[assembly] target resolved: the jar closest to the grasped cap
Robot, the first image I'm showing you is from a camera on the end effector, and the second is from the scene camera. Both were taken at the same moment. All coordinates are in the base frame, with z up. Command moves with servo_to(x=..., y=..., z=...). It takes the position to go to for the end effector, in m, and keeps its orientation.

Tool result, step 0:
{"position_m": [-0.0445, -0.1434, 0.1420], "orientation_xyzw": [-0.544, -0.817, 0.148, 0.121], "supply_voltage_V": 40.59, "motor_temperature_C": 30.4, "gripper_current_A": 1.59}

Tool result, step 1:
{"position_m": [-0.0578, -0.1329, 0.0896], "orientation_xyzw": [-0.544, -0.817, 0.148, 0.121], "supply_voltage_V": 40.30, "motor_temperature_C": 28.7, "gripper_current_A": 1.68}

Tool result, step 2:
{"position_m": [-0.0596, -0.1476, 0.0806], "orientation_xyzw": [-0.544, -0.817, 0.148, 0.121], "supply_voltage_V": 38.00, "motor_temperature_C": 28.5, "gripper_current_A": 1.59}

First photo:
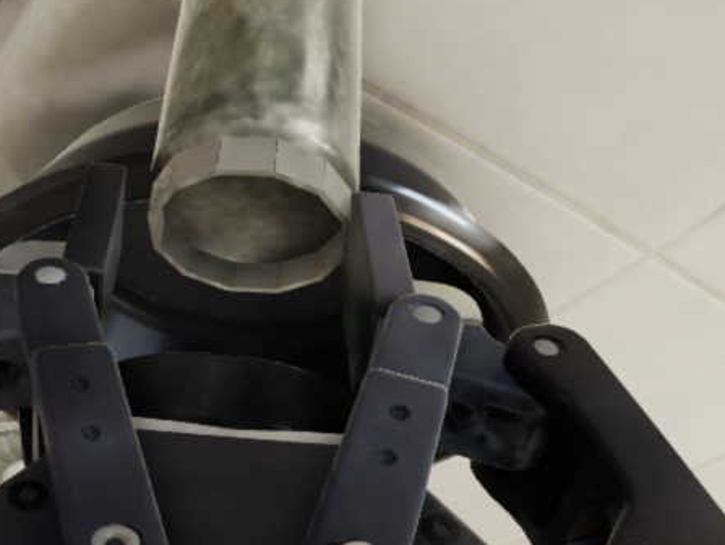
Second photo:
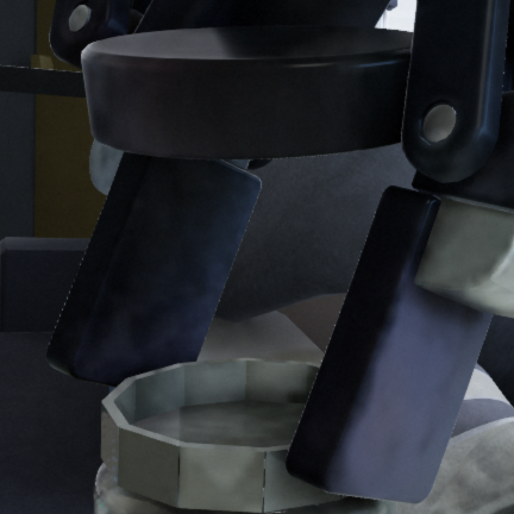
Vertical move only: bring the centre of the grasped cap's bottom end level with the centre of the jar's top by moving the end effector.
servo_to(x=-0.0596, y=-0.1476, z=0.0435)

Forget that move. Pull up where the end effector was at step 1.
[-0.0578, -0.1329, 0.0896]

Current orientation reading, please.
[-0.544, -0.817, 0.148, 0.121]
